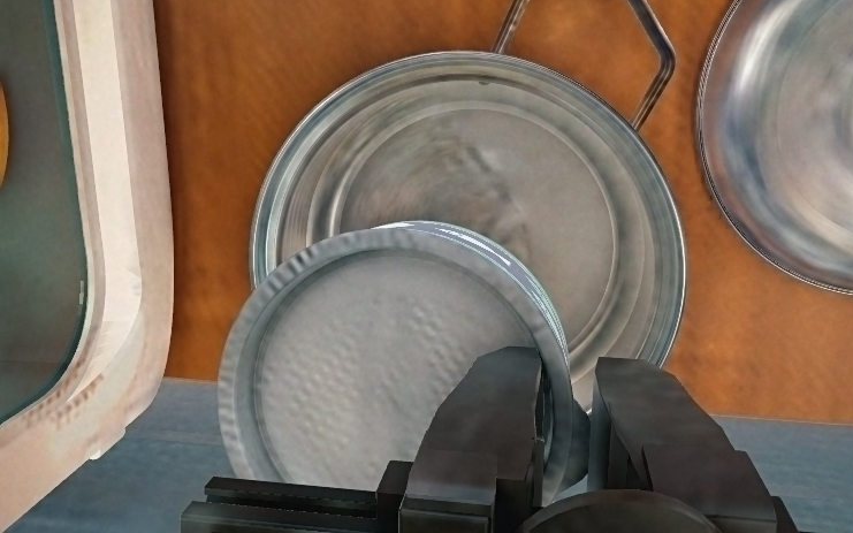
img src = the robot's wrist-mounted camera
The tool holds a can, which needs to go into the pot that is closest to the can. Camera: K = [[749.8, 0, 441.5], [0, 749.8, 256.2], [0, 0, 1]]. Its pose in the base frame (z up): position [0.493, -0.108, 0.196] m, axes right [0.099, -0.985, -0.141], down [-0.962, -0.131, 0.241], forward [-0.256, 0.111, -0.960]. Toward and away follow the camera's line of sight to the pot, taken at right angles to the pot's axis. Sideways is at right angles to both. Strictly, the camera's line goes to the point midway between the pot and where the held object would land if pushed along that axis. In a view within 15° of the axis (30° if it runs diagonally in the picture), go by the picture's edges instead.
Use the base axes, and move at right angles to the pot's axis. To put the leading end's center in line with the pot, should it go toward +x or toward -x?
+x

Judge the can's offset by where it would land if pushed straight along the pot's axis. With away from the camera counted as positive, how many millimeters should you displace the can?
-18.4 mm

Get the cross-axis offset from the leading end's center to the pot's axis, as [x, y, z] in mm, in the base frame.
[17.7, -5.0, 0.0]

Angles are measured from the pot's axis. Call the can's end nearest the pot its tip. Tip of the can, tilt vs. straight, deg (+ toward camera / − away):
-6°

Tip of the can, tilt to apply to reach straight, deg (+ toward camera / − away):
6°

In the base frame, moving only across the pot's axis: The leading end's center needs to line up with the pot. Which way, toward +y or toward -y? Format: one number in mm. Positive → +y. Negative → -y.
-5.0

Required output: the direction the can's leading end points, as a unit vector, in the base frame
[-0.12, -0.03, -0.99]

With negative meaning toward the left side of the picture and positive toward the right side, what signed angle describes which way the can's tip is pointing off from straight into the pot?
+4°

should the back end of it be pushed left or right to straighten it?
right
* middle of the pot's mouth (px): (459, 279)
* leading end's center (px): (421, 367)
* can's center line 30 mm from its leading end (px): (390, 410)
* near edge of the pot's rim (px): (547, 76)
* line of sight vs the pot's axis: 17°
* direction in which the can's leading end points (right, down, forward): [0.16, -0.12, 0.98]
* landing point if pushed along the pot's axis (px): (430, 347)
